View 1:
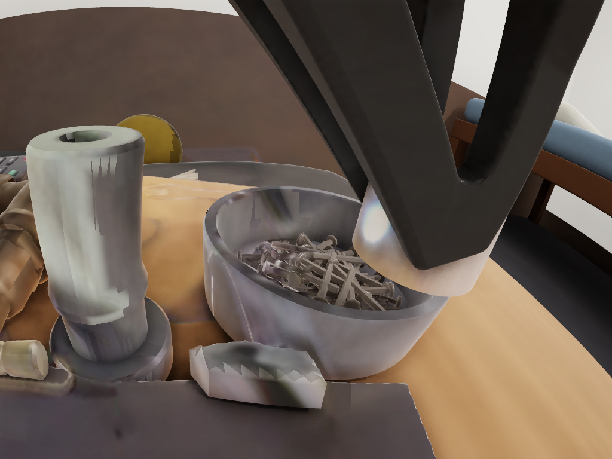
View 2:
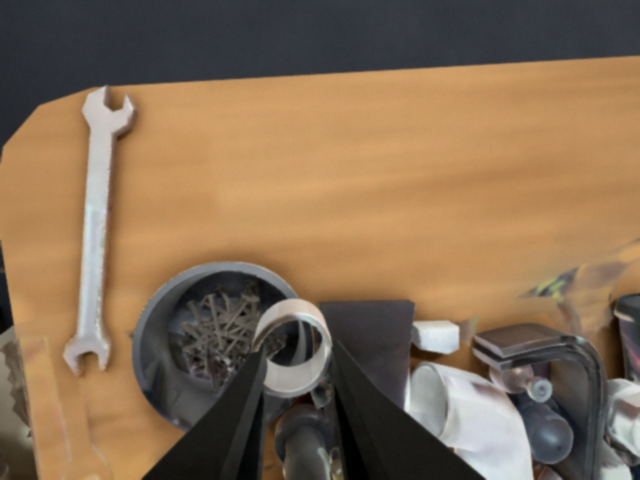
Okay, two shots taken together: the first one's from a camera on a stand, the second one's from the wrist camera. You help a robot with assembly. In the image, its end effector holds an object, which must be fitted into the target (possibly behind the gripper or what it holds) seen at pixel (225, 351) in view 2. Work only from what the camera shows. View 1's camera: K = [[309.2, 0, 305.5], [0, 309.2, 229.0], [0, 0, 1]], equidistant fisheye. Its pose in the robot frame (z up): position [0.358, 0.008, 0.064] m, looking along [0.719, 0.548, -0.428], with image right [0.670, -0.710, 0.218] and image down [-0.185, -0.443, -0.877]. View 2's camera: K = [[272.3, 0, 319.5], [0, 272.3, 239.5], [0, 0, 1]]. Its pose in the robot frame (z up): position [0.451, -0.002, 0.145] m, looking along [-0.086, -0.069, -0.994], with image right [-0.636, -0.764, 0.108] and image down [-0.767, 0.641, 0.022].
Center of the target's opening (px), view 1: (334, 232)
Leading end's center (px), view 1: (414, 257)
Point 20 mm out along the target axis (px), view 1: (352, 169)
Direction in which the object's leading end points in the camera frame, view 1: [-0.20, 0.88, 0.43]
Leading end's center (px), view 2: (291, 334)
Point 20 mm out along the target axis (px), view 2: (212, 375)
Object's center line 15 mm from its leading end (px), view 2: (291, 350)
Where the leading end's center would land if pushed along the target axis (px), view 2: (291, 325)
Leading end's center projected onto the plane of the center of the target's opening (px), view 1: (398, 294)

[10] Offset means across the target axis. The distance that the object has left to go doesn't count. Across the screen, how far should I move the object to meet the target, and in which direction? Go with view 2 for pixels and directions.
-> 24.1 mm to the left

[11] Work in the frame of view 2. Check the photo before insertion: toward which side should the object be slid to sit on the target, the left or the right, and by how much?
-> The left, 24.1 mm

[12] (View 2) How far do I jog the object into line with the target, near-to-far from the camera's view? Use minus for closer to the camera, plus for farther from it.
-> +18.0 mm

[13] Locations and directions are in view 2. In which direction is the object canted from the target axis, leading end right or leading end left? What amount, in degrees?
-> 0 degrees
